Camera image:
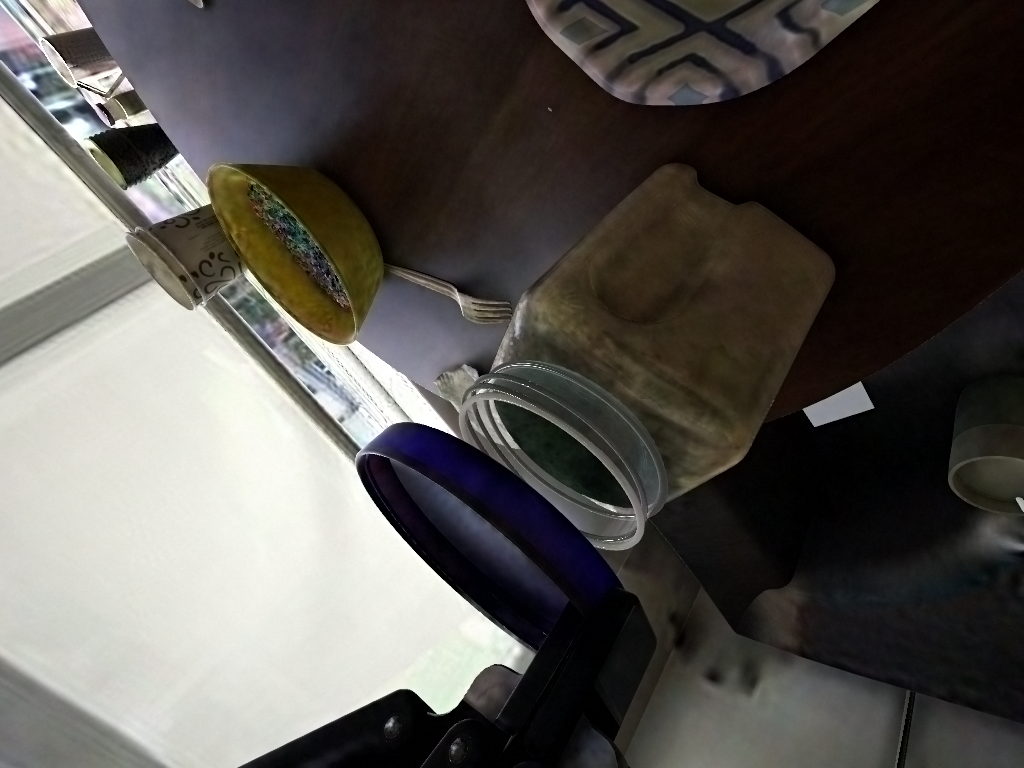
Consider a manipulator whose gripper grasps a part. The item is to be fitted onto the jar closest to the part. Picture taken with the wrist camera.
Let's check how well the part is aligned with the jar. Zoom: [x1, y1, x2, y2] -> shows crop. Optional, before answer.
[260, 170, 810, 720]
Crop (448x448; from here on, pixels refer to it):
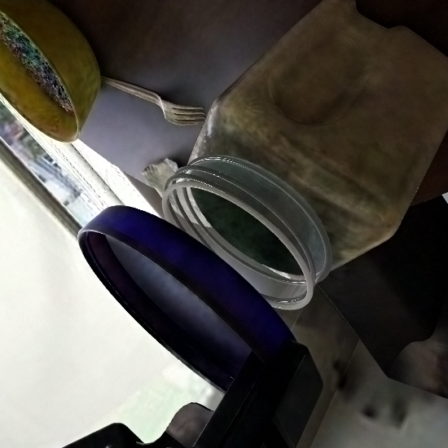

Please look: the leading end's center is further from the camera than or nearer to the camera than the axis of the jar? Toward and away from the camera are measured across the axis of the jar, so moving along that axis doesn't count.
nearer

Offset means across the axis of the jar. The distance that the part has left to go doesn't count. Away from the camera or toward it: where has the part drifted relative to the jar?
Toward it

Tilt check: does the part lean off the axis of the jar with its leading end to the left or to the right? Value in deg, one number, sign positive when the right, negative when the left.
+1

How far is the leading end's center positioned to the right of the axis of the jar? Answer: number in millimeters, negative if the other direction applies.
+0.3

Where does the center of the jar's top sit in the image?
(229, 251)

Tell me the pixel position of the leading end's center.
(194, 298)

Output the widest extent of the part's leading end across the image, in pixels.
265

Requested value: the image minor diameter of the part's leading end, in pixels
79

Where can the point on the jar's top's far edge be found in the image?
(211, 275)

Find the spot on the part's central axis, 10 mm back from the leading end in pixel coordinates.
(178, 319)

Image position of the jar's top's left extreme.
(161, 197)

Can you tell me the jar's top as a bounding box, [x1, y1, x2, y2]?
[161, 184, 312, 310]

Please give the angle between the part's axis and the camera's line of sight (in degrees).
74

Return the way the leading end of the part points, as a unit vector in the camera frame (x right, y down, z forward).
[0.60, -0.63, 0.50]

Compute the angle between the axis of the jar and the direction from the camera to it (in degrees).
66

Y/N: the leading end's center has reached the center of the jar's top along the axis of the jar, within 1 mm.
no

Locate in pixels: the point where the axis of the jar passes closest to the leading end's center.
(186, 307)

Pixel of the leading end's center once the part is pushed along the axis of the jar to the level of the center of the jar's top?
(240, 237)
